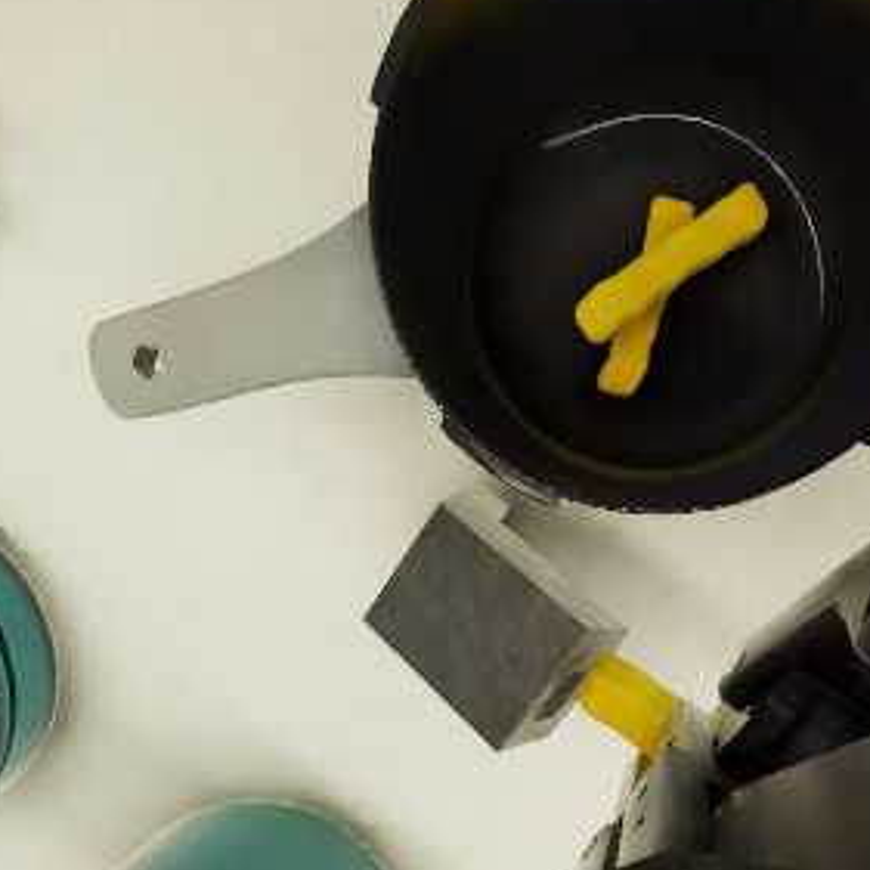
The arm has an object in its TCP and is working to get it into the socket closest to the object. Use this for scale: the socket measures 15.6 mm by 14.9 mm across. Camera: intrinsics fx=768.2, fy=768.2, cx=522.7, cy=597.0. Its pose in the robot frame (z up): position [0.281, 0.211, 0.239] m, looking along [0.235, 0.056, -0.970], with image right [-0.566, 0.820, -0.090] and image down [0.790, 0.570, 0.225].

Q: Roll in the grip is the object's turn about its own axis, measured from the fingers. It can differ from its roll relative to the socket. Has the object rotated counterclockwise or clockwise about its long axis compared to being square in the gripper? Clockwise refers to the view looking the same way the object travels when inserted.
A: Counterclockwise

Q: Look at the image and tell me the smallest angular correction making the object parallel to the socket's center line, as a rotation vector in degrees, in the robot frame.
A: [6, 1, -1]

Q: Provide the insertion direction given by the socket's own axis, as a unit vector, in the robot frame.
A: [0.00, -0.91, -0.42]

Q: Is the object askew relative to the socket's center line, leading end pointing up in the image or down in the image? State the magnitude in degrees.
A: 3° down

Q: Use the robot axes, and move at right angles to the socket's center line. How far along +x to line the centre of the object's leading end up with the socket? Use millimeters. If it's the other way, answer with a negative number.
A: 9.8

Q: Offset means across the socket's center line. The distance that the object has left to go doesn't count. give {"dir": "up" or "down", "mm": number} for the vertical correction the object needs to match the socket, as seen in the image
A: {"dir": "down", "mm": 8.7}

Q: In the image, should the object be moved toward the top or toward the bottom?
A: Bottom

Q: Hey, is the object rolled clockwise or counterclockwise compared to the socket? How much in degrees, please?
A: 24° counterclockwise

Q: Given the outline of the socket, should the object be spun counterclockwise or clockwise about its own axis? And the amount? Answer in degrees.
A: 24° clockwise

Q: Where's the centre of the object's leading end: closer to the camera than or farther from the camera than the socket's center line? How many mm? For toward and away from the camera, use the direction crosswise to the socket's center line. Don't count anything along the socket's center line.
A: Can't tell exactly from this view: probably between 9.0 mm closer and 4.0 mm farther. I'd look again from closer, or from another side.

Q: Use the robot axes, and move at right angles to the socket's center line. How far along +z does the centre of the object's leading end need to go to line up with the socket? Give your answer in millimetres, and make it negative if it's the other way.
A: -2.3

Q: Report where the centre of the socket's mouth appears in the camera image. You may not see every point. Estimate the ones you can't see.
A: (560, 695)

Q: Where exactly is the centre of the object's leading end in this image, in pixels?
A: (589, 670)

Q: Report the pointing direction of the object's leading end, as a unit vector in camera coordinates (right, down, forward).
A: [-0.76, -0.59, 0.27]

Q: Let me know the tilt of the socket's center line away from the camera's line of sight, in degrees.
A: 76

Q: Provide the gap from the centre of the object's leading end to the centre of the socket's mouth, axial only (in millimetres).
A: 2.5

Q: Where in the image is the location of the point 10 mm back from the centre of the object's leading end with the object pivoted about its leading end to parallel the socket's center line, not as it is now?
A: (622, 699)

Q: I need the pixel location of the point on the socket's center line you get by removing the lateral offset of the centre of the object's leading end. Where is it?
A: (568, 702)

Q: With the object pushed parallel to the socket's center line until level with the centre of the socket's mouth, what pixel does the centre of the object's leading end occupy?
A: (581, 663)
